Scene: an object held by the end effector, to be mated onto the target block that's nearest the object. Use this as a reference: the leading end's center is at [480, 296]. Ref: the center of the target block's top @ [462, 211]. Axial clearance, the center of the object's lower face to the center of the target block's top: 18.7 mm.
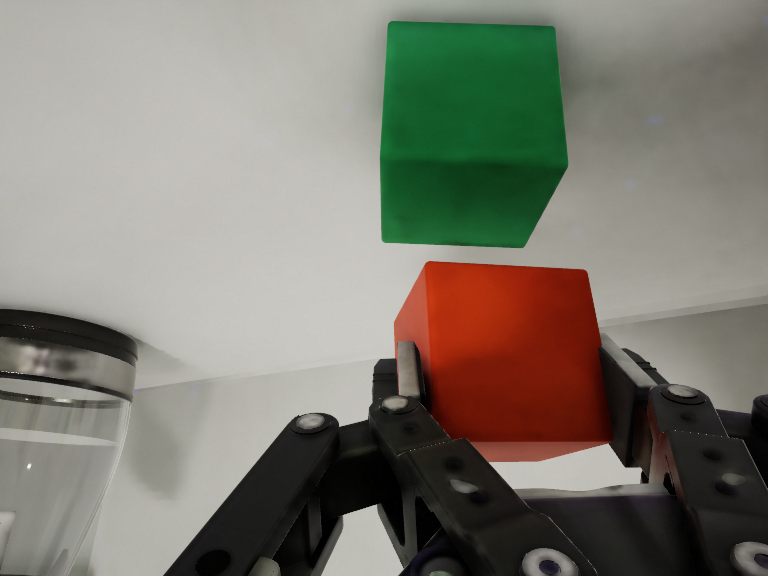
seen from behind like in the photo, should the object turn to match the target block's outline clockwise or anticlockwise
anticlockwise
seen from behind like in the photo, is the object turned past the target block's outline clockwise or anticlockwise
clockwise
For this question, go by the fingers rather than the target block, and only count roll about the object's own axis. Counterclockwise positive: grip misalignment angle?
-13°
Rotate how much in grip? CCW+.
+13°
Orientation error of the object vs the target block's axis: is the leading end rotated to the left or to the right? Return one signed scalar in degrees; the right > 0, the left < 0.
-5
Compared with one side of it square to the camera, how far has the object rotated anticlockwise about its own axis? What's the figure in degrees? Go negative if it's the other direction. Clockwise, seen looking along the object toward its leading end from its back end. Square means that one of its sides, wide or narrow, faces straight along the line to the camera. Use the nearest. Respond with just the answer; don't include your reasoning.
-21
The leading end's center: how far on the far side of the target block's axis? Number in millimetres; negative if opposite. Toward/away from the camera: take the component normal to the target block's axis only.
24
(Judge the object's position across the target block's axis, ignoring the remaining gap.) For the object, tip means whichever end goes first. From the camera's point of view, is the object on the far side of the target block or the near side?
The far side
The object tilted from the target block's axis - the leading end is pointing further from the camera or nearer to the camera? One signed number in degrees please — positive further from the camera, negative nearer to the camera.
1
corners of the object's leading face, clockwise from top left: [425, 258], [588, 267], [521, 324], [392, 320]
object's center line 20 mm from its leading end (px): [487, 355]
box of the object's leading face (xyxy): [392, 258, 588, 324]
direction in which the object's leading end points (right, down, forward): [-0.03, -0.91, 0.40]
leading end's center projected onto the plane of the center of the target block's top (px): [479, 245]
